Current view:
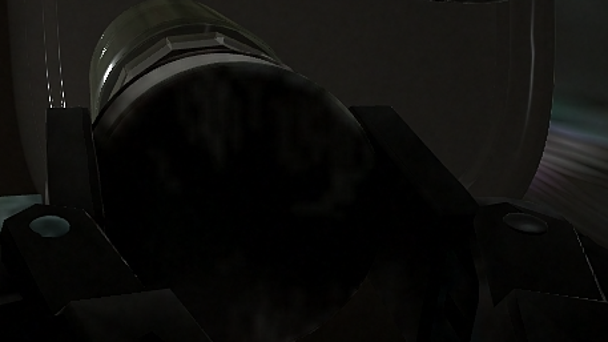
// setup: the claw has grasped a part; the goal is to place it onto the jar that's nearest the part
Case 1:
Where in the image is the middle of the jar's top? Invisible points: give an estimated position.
[205, 137]
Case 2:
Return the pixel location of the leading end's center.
[216, 189]
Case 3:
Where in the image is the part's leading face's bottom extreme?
[213, 326]
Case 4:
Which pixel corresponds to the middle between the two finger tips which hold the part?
[206, 160]
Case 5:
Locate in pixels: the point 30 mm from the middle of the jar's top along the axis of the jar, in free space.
[227, 176]
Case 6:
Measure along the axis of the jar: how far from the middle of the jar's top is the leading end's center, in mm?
Can't tell exactly when looking along the axis: probably 13 to 34 mm. A look from the side would settle it.
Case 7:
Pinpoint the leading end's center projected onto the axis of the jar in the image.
[227, 174]
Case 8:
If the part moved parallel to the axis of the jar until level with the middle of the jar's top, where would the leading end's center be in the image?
[196, 150]
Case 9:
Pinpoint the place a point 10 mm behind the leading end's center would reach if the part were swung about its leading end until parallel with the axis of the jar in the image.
[225, 206]
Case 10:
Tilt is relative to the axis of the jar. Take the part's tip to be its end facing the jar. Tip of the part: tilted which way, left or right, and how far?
3.3° to the left
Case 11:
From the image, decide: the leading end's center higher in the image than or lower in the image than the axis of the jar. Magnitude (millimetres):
2.4 mm lower
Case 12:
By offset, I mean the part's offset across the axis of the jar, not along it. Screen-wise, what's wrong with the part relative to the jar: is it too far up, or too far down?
It's too far down on the screen.
